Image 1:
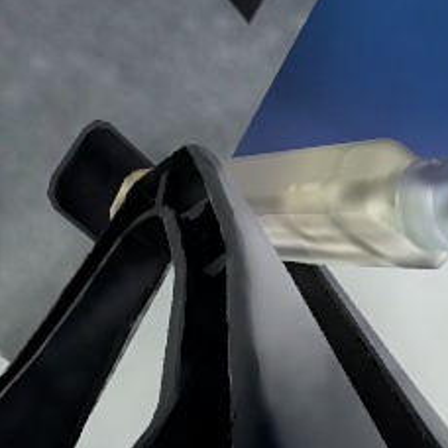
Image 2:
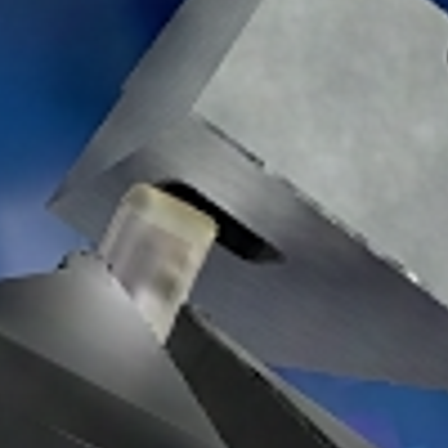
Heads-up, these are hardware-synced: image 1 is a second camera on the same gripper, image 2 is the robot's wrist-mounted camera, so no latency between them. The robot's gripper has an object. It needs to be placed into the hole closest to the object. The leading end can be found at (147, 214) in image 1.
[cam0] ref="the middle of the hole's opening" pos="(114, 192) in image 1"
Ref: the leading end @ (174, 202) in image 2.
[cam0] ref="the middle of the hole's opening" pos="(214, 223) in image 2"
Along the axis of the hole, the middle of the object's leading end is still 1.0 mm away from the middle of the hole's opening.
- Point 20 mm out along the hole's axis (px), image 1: (197, 195)
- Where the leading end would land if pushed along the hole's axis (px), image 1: (143, 214)
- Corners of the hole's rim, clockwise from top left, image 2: (148, 191), (179, 178), (288, 258), (246, 263)
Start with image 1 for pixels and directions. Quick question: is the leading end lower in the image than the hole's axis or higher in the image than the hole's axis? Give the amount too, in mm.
Lower, 3.3 mm
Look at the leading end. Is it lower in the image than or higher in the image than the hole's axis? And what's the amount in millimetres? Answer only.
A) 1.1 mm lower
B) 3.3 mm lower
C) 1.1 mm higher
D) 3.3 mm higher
B
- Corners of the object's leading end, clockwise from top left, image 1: (126, 168), (190, 209), (168, 260), (101, 220)
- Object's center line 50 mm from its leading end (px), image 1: (385, 206)
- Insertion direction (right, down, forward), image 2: [0.52, -0.75, 0.42]
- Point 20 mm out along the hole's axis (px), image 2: (143, 344)
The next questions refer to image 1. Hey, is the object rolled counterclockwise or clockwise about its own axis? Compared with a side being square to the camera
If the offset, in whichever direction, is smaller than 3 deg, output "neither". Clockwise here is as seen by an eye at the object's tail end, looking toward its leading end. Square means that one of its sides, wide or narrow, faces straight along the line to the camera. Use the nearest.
Clockwise
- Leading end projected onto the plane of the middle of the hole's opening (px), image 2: (177, 197)
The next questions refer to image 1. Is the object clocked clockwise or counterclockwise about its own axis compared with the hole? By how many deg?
Counterclockwise, 7 deg
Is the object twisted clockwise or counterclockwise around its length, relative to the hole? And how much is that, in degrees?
Counterclockwise, 7 deg
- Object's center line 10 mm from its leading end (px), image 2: (145, 264)
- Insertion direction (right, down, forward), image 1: [-0.67, 0.04, 0.74]
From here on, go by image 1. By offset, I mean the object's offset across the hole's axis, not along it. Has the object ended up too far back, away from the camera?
Yes
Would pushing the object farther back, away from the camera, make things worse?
Yes
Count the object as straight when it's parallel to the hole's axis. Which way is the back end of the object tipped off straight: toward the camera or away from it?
The back end is tipped toward the camera.
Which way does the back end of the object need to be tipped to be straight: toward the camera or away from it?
The back end needs to be tipped away from the camera.
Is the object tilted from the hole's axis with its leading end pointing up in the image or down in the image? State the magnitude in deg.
Down, 3 deg
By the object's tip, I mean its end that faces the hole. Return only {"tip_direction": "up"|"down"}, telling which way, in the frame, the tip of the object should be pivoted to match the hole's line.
{"tip_direction": "up"}
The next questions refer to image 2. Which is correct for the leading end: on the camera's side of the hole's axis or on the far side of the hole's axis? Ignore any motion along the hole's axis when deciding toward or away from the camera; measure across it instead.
Camera's side
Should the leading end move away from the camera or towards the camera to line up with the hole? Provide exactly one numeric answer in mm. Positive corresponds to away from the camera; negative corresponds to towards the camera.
+1.1
